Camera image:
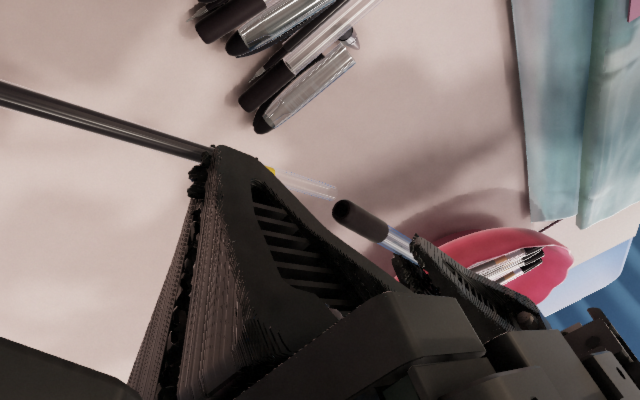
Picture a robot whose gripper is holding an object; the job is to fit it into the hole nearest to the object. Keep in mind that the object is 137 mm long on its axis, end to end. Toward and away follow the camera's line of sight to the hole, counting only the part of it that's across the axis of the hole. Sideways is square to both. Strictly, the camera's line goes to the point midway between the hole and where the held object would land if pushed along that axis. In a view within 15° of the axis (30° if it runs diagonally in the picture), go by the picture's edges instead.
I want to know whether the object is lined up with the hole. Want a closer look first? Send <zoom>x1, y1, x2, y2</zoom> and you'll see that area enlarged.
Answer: <zoom>280, 140, 380, 240</zoom>
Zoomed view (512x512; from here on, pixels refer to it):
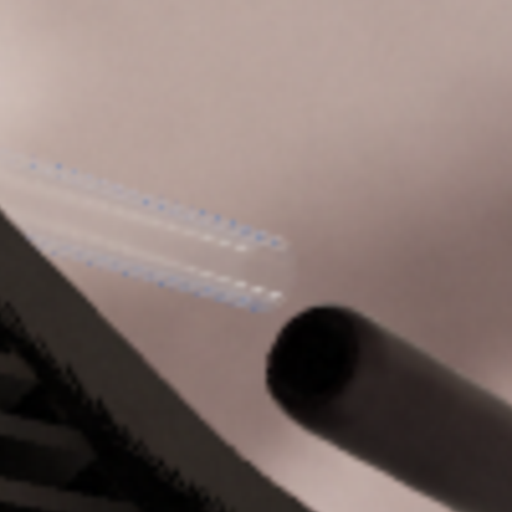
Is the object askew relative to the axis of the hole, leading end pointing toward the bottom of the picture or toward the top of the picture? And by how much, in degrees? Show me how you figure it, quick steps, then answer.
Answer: Leading end at (267, 274)
20 mm back along its center line: (73, 215)
If it were straight, that would be at (90, 162)
The difference has a component of 54.1 px toward the bottom of the picture
At about 15.12 px/mm, that's 54.1 / 15.12 = 3.6 mm
Its rear end leans asin(3.6 / 20) = 10° that way, so its leading end points toward the top of the picture
=> 10 deg up
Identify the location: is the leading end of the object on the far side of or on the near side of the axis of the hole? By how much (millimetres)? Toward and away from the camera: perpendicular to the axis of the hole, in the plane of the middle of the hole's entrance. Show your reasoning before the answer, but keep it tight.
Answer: Leading end at (267, 274), hole at (313, 358)
Gap along the axis ≈ 2.5 mm
Pushed straight in, it lands at (287, 286)
Its miss has a component of 59.6 px to the far side
Scale that way ≈ 10.21 px/mm
Offset = 59.6 / 10.21 = 5.8 mm
=> 5.8 mm to the far side
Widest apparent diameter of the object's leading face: 78 px
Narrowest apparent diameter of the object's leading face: 57 px
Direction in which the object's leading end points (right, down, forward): [0.66, 0.18, 0.73]
